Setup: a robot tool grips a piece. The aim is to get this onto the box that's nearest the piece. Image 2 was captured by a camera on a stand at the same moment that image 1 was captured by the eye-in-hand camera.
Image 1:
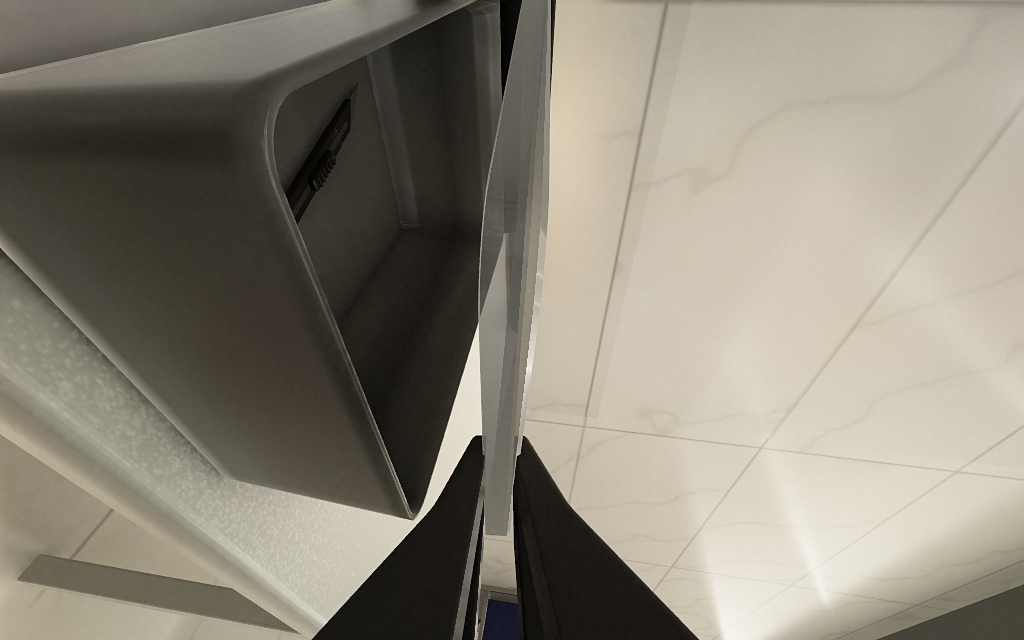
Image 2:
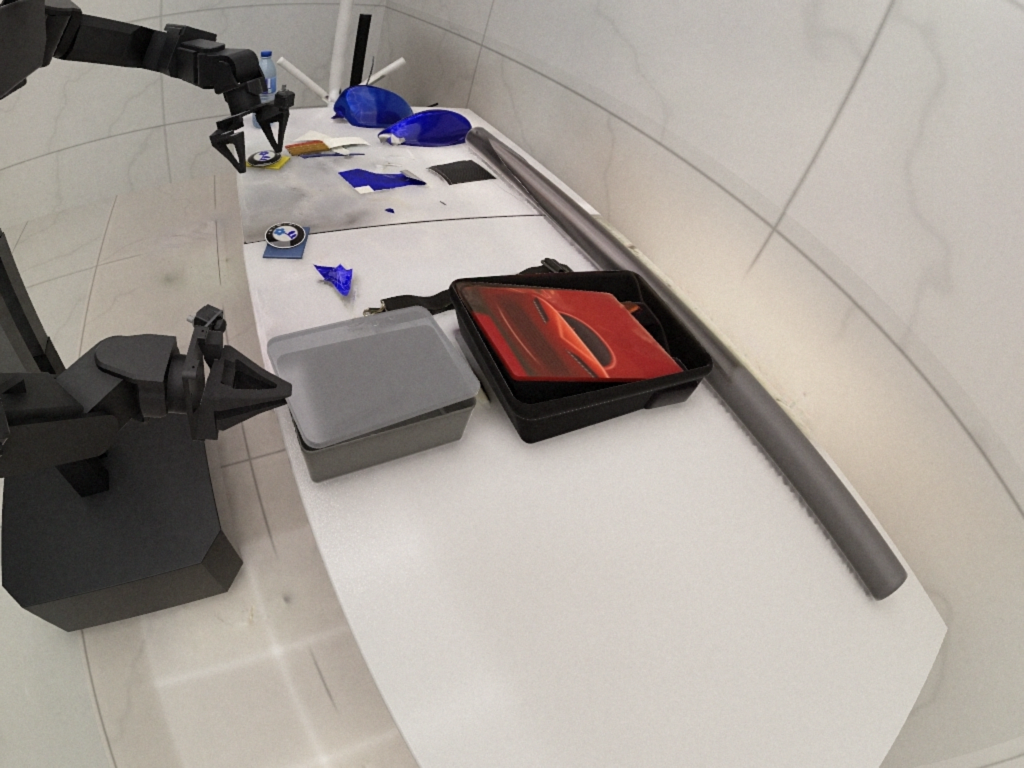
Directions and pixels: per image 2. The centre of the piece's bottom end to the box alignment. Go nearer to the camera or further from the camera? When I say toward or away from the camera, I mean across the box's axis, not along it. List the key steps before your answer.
Image 2: leading end at (372, 369), box at (373, 380)
Image 1: leading end at (510, 223), box at (463, 216)
Let g be the gap along the axis, d the offset away from image 2's camera, and s the offset to the right in image 2
s ≈ -1.7 mm
In image 2 it looks 12.1 mm out along the axis: 0.66 g + 0.75 d = 12.1
In image 1 it looks 19.1 mm out along the axis: 0.97 g - 0.03 d + 0.24 s = 19.1
Solving: g = 20.1 mm, d = -1.5 mm
Answer: further

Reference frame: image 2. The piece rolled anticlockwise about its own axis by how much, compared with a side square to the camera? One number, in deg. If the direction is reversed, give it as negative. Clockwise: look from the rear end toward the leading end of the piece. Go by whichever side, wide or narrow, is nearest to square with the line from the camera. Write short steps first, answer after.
Across its leading end, its midline runs from (283, 394) to (450, 348)
Square to the camera, that would run from (282, 350) to (463, 387)
So it's rolled about 34° anticlockwise
Answer: 34

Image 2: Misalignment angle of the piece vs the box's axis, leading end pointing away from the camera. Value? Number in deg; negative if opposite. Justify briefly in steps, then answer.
If it were straight, the piece would be seen about 43° from end-on
It's seen about 42° from end-on
Its rear end leans 43 - 42 = 1° nearer to the camera, so its leading end points further from the camera
Answer: 1

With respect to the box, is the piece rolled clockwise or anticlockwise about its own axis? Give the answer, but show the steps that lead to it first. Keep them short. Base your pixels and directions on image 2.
Across its leading end, its midline runs from (283, 394) to (450, 348)
Matched to the box, that would run from (280, 385) to (455, 355)
So it's rolled about 7° anticlockwise
Answer: anticlockwise
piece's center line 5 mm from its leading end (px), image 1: (523, 224)
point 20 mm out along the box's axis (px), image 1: (511, 219)
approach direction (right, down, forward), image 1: [-0.99, -0.09, 0.11]
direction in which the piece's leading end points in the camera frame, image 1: [-1.00, -0.07, 0.01]
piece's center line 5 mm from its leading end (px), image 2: (373, 365)
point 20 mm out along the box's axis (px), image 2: (374, 368)
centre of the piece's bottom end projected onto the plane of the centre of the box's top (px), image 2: (372, 381)
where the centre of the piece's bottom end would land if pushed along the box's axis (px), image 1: (462, 220)

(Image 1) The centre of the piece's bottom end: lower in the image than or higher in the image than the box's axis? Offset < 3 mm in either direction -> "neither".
neither

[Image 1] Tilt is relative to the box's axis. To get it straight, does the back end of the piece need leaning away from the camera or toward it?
Toward the camera

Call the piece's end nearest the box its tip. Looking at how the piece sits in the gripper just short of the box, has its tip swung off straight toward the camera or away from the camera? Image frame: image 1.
Its tip has swung 6° toward the camera.
